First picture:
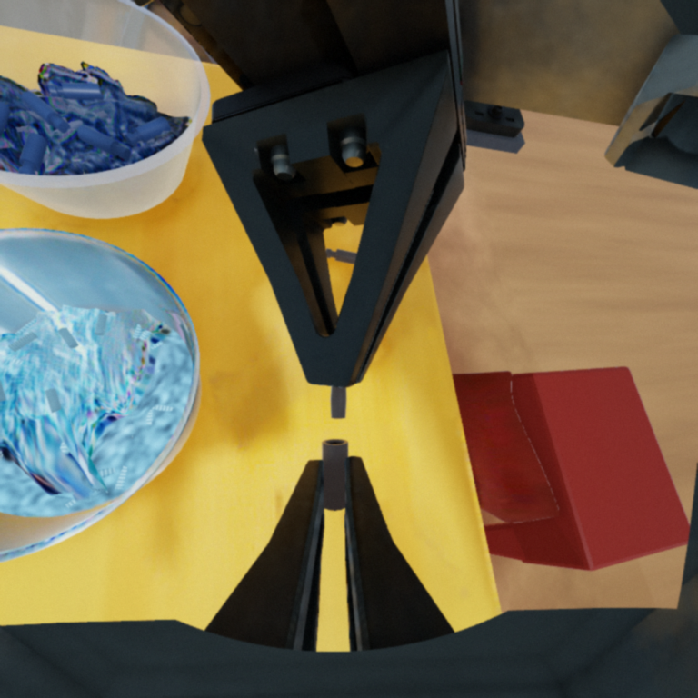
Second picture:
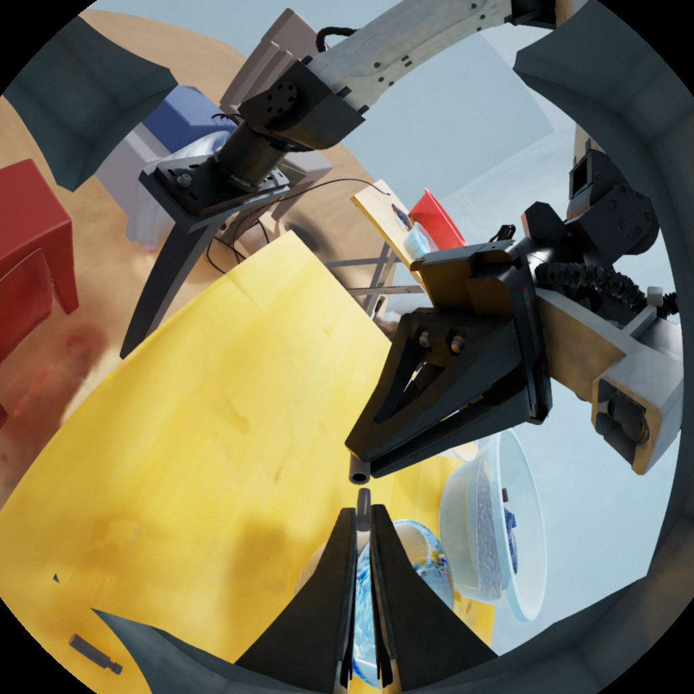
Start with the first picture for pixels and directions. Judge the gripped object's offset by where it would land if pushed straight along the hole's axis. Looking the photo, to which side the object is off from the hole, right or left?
Right
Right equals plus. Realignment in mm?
-0.9 mm
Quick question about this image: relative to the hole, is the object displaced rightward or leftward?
It's displaced rightward.
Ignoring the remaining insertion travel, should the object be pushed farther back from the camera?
Yes.
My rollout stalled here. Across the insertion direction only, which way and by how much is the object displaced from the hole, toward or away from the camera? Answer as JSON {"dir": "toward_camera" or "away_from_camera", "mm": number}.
{"dir": "toward_camera", "mm": 2.9}
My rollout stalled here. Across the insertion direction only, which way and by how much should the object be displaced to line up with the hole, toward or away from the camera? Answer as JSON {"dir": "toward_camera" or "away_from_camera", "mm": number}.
{"dir": "away_from_camera", "mm": 2.9}
